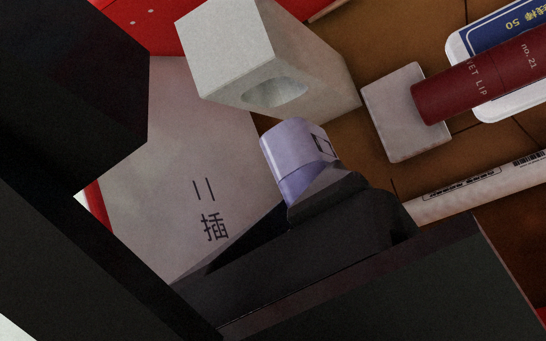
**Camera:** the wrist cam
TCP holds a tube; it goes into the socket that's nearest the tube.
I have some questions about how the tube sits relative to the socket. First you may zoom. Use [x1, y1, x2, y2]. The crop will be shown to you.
[160, 30, 350, 220]
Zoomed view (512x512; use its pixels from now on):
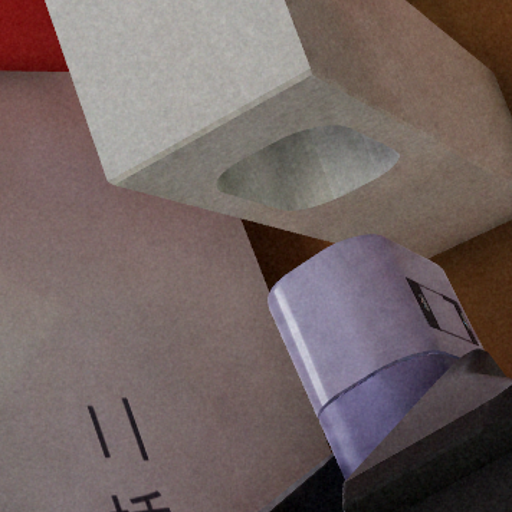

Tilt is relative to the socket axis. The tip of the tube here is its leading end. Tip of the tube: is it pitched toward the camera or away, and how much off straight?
Away, 10°

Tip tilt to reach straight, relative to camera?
10° toward the camera.
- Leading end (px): (357, 283)
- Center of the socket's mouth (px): (312, 171)
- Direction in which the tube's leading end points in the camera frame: [-0.38, -0.86, 0.33]
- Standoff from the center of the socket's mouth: 19.7 mm
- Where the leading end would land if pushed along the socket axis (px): (314, 170)
